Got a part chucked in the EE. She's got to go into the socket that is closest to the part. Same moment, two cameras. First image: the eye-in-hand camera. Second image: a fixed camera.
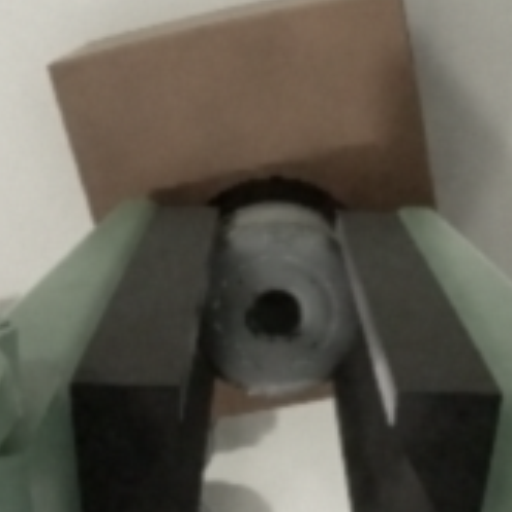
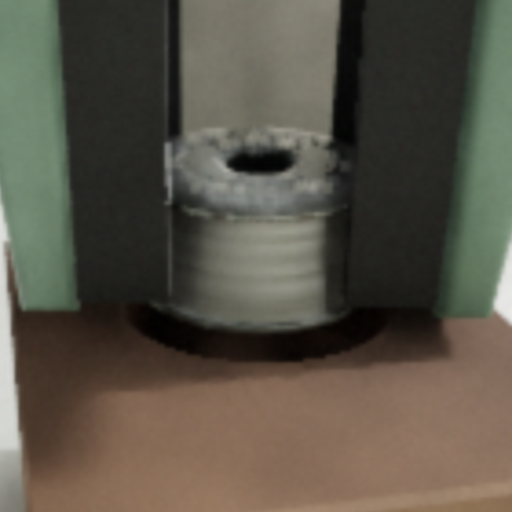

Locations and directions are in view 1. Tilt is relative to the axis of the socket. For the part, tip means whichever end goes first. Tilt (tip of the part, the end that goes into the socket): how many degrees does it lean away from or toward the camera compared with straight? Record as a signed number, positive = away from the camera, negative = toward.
4.6°

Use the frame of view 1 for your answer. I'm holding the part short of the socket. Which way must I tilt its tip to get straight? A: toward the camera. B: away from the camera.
A

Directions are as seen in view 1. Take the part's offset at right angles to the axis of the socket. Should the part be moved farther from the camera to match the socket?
No

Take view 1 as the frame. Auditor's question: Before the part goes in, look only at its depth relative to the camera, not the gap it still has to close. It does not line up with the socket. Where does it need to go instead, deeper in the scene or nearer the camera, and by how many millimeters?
Nearer the camera, 1.5 mm

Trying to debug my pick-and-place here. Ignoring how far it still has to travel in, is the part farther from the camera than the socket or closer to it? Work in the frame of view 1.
Farther
